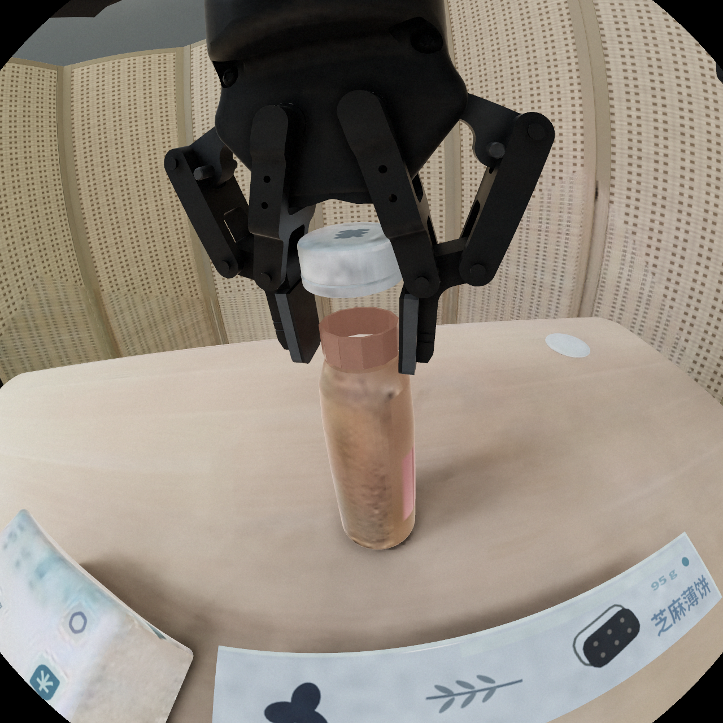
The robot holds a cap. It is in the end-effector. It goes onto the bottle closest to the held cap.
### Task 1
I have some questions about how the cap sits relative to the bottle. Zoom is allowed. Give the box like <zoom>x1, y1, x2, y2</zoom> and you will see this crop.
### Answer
<zoom>260, 190, 460, 390</zoom>
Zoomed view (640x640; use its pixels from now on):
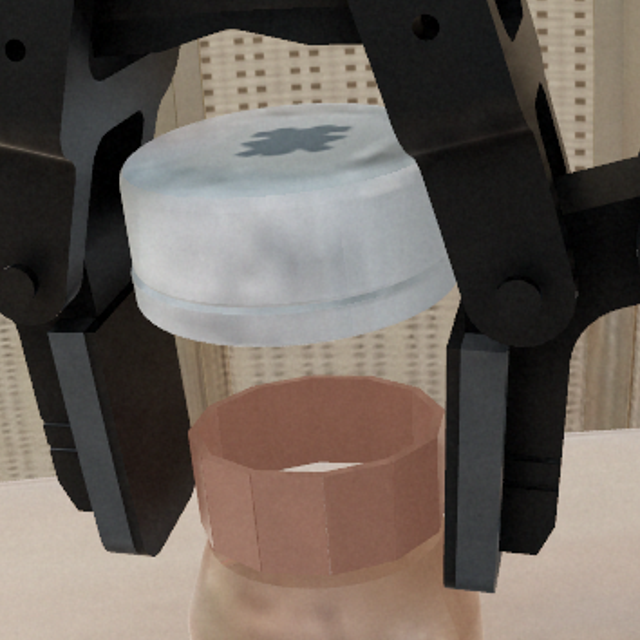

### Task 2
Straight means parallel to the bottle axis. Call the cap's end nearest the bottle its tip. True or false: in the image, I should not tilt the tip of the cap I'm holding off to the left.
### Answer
False

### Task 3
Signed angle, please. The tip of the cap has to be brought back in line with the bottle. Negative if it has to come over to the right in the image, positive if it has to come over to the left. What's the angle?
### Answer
2°

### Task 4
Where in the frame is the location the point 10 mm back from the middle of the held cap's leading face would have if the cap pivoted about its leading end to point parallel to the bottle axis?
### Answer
[292, 195]

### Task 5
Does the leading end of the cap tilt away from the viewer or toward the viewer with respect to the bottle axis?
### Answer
Away

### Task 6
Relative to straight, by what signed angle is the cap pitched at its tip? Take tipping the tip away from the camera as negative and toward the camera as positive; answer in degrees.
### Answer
-8°

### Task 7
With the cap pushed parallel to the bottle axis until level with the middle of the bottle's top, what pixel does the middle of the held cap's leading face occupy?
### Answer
[309, 428]

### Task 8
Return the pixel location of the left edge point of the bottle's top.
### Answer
[187, 428]

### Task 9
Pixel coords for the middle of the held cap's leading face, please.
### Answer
[298, 273]

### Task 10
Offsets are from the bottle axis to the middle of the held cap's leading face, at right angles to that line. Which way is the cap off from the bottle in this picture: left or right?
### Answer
left

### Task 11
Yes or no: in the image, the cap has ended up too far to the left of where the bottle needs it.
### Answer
Yes

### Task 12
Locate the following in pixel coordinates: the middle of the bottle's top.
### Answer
[316, 419]

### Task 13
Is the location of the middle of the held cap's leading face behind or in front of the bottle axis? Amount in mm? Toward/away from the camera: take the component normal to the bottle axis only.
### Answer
In front, 3.0 mm

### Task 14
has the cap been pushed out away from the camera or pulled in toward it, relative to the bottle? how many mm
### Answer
pulled in toward the camera, 3.0 mm

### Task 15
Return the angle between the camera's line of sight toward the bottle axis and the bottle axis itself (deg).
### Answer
67 degrees

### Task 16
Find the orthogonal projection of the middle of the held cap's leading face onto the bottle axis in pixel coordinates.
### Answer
[305, 266]

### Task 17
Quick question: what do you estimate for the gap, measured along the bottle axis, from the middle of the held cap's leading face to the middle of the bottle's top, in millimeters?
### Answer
21.5 mm
